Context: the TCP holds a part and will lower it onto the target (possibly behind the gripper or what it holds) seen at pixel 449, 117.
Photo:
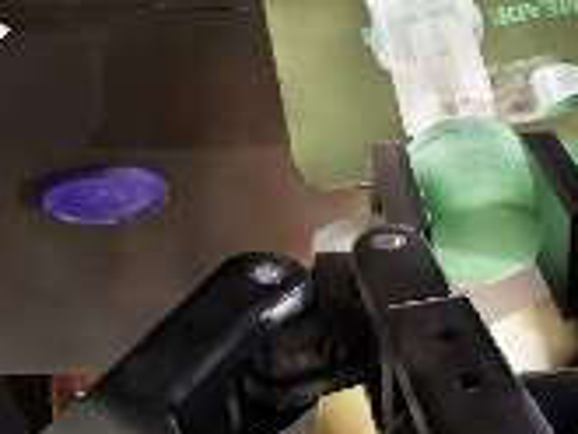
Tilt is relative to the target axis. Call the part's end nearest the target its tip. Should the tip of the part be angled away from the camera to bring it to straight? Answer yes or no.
no
